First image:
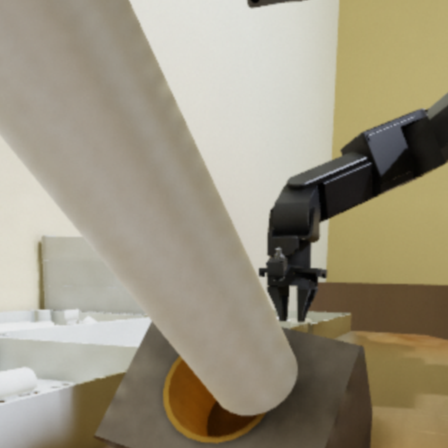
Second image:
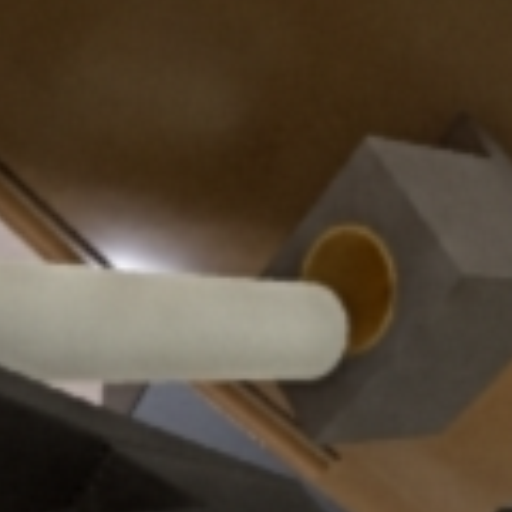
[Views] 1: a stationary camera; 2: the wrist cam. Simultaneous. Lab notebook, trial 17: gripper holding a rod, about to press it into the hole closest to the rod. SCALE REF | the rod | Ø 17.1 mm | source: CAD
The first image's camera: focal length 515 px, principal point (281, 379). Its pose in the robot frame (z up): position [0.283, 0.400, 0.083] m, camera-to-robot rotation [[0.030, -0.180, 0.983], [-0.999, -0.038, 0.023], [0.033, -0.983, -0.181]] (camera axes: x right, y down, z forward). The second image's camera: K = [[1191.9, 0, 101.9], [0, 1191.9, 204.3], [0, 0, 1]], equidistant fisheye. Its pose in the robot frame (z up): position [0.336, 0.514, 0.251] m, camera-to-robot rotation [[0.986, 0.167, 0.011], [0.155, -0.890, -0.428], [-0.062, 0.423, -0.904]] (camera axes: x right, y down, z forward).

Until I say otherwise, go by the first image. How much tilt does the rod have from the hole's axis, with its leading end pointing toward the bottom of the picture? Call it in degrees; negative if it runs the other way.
6

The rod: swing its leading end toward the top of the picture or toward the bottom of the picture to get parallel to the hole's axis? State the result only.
up

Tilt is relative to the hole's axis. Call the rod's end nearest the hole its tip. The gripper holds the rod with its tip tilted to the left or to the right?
The tip is tilted to the right.
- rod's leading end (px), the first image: (254, 375)
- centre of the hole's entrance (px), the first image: (218, 386)
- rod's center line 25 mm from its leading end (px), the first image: (203, 293)
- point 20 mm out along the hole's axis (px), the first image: (181, 341)
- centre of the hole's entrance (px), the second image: (345, 290)
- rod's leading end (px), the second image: (309, 330)
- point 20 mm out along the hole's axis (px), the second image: (267, 286)
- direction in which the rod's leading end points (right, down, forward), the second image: [0.73, 0.09, 0.68]
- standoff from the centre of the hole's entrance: 4.9 mm
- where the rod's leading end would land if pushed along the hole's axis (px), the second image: (327, 331)
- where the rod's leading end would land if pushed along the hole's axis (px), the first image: (260, 384)

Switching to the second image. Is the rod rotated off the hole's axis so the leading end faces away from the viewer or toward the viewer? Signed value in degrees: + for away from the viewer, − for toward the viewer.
7

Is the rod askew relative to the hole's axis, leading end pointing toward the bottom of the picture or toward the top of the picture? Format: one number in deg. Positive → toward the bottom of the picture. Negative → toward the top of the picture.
0
